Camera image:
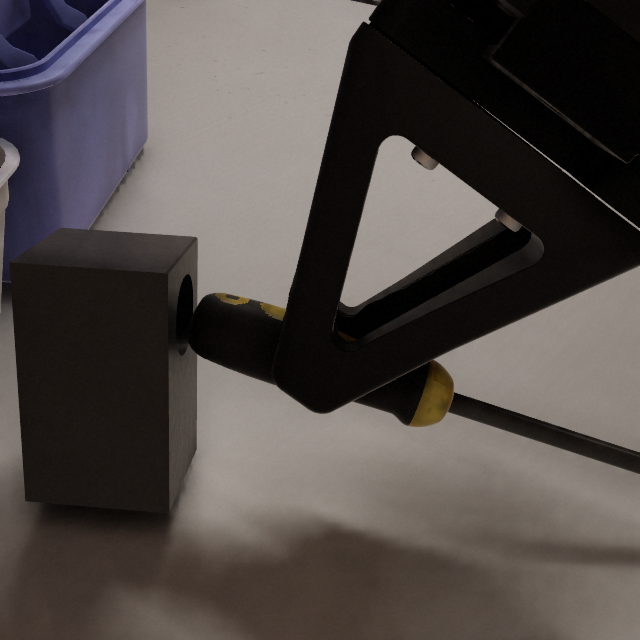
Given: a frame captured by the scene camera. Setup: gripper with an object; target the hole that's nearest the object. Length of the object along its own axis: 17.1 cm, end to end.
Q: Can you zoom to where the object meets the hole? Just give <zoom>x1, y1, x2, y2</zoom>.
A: <zoom>140, 140, 480, 480</zoom>
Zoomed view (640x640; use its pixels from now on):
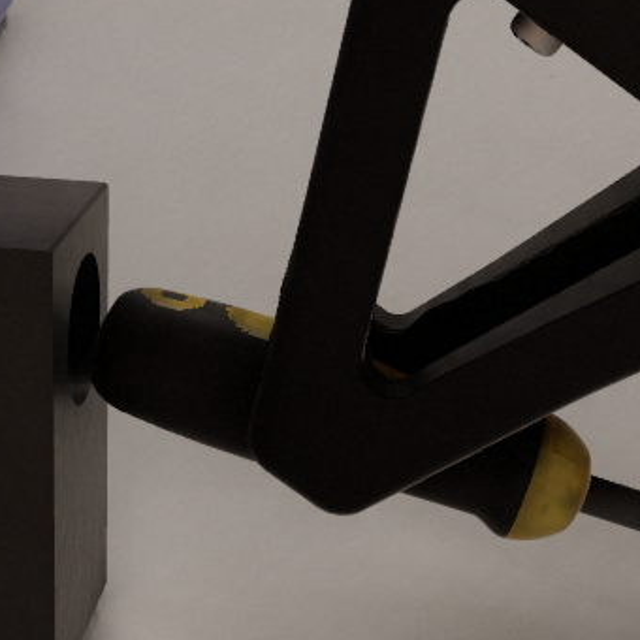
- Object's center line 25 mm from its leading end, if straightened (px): (300, 350)

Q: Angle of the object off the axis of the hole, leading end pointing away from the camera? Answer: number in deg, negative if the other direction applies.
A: -4

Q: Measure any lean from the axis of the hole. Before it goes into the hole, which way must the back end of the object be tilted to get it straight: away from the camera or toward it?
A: The back end must be tilted 4° toward the camera.
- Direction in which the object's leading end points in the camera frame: [-0.95, -0.31, -0.02]
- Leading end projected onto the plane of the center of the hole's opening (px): (83, 334)

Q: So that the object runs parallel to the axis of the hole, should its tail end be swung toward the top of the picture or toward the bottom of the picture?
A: Up

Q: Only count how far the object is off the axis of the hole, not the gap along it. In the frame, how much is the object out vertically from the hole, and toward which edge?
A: 0.7 mm, toward the bottom edge

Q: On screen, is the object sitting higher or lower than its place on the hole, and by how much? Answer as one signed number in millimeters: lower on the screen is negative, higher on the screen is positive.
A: -0.7 mm
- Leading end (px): (98, 335)
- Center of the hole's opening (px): (84, 329)
